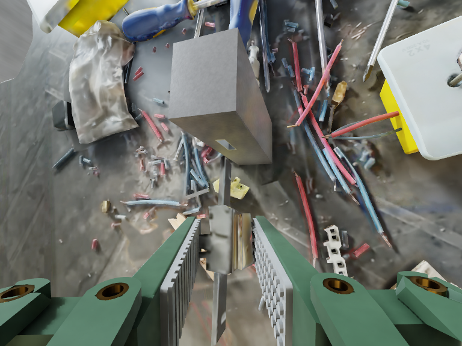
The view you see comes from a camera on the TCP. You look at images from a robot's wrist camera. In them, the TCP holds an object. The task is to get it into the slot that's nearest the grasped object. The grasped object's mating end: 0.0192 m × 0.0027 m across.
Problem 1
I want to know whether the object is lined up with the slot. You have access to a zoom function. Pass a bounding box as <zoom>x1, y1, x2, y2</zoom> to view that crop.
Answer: <zoom>120, 120, 290, 290</zoom>
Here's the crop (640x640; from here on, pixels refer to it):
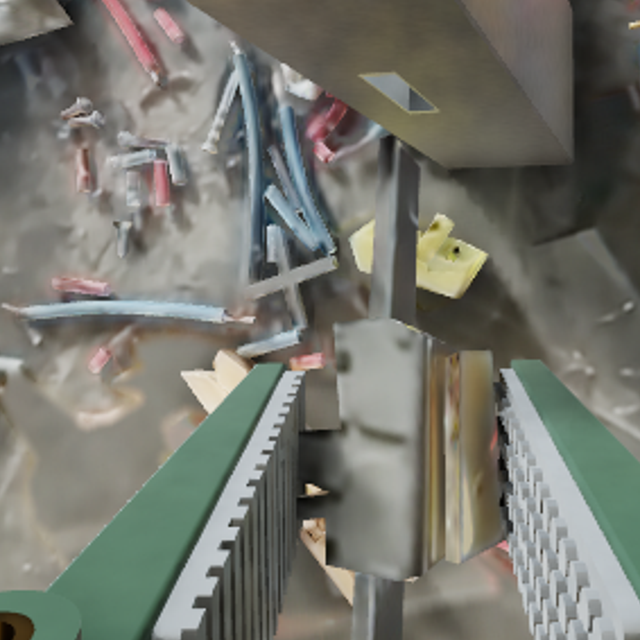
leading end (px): (401, 152)
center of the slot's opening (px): (402, 94)
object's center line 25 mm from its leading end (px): (397, 296)
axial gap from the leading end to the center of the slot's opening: 9 mm
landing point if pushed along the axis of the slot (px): (402, 102)
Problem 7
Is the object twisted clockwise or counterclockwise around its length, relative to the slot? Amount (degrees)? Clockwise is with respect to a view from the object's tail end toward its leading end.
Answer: 4° clockwise
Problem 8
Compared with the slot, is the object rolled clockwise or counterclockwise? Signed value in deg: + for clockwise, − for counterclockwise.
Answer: +4
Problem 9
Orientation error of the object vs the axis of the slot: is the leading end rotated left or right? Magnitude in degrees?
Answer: 0°
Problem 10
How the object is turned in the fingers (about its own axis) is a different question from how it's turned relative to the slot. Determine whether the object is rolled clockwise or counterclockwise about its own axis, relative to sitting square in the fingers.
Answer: counterclockwise
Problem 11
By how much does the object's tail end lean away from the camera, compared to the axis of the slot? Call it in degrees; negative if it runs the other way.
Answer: -7
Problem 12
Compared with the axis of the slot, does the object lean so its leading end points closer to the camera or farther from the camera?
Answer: farther
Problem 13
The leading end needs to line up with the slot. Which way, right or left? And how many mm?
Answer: 0 mm
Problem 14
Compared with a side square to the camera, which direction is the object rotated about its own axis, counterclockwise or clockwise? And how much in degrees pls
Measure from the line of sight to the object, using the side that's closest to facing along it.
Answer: 15° counterclockwise
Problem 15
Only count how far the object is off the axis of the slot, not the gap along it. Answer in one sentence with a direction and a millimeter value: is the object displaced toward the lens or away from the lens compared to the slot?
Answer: It is displaced 5 mm away from the lens.
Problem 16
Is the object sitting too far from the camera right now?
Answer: Yes
